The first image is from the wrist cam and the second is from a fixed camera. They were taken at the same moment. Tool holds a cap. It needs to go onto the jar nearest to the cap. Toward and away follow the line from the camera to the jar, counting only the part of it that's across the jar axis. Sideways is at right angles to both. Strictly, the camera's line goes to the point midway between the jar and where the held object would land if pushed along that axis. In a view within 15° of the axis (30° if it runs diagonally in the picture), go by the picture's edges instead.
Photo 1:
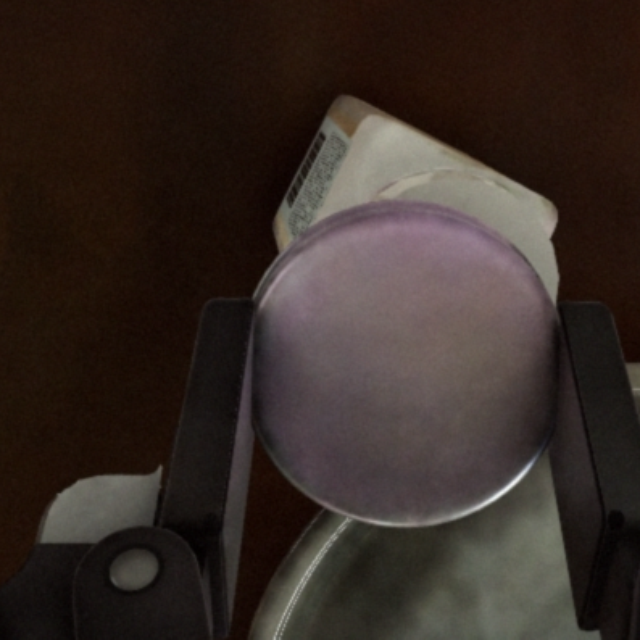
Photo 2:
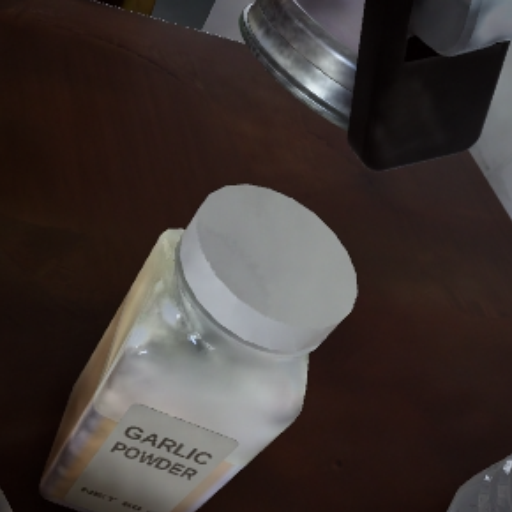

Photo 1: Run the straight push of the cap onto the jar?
Not yet. Swing the cap's rear end 6° right and 4° down in the image, pivoting on its leading end. Shift the cap 14.1 mm right and 0.7 mm up in the image. Then slide it straight on.
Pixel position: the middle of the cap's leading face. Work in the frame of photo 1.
[401, 355]
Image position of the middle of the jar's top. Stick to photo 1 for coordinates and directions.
[451, 288]
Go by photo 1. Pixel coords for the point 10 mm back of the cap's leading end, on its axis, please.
[406, 374]
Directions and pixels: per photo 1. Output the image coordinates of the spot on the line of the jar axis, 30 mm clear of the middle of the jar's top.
[492, 338]
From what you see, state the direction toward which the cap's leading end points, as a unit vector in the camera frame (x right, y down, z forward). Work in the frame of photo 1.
[-0.07, -0.14, 0.99]
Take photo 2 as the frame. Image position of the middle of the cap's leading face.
[341, 79]
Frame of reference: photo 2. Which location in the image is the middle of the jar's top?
[280, 251]
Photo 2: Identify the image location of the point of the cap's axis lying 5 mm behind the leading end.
[356, 57]
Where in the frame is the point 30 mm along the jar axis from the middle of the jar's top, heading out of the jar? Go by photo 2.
[360, 149]
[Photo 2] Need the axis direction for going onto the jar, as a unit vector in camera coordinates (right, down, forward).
[-0.45, 0.59, 0.67]
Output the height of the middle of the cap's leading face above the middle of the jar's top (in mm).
34.1 mm
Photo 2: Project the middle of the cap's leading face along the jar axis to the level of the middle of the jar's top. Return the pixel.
[256, 201]
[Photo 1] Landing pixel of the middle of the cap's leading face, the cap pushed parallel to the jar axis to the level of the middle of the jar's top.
[370, 295]
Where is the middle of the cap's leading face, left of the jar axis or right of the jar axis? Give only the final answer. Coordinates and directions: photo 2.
Left
